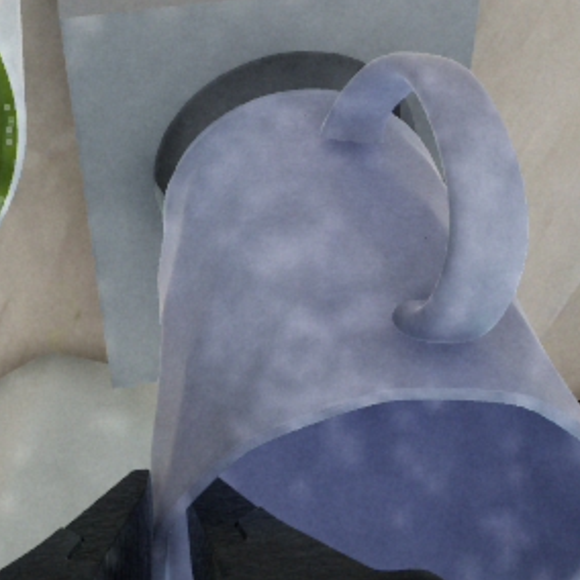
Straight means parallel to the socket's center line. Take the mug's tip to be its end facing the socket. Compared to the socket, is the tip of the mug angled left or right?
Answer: Right.
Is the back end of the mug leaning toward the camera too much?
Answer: Yes
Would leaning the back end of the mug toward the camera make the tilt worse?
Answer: Yes
